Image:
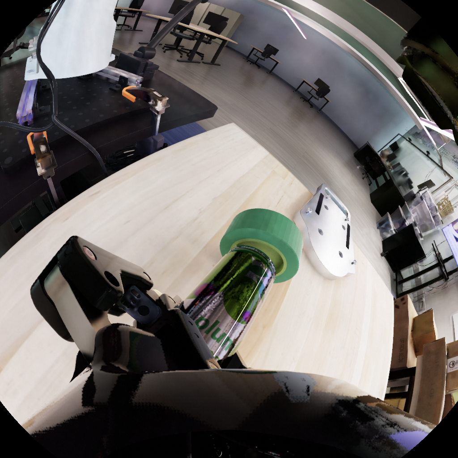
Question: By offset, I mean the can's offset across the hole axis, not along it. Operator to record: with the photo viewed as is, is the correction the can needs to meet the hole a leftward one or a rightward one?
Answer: Rightward
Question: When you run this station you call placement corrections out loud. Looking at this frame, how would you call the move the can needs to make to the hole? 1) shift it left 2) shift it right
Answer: 2
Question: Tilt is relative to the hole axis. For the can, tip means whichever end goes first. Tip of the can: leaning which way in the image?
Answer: Right
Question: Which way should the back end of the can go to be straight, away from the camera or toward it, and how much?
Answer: Away from the camera, 11 degrees.
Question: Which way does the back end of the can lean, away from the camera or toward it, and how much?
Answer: Toward the camera, 11 degrees.
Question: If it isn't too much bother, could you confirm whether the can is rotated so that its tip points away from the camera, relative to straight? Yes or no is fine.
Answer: Yes
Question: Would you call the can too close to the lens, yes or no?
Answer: Yes
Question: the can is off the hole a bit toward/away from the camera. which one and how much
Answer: toward, 5 mm
